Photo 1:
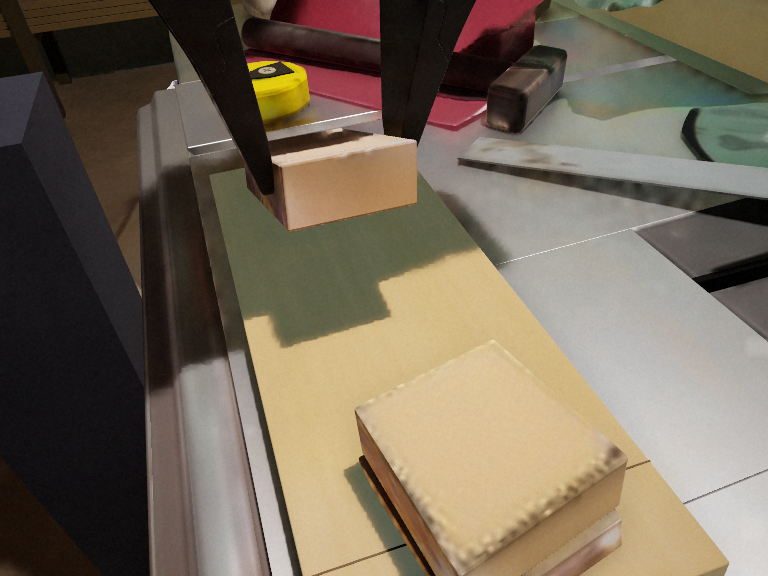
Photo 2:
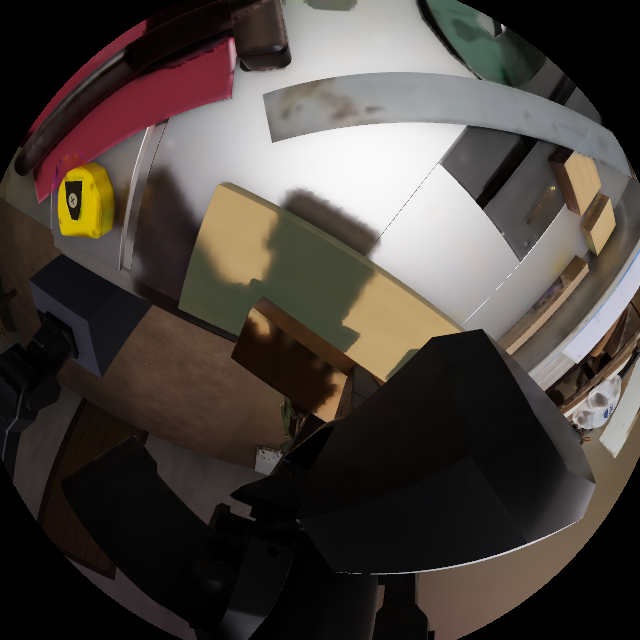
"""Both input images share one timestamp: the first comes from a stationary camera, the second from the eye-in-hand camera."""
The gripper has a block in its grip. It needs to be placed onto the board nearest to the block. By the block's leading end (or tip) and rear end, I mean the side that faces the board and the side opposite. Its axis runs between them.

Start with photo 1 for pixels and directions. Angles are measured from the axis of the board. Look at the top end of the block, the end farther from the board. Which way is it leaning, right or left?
Left

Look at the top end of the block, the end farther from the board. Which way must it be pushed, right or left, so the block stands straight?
Right

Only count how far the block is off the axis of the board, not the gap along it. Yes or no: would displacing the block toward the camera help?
Yes

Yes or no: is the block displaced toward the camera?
No

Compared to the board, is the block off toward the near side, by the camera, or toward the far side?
Toward the far side, 21.0 mm.

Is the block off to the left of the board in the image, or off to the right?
It's off to the left.

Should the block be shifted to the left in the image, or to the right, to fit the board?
It should be shifted to the right.

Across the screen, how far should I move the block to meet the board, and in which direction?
16.4 mm to the right

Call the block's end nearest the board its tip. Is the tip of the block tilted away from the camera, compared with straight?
No

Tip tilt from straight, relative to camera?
21° toward the camera.
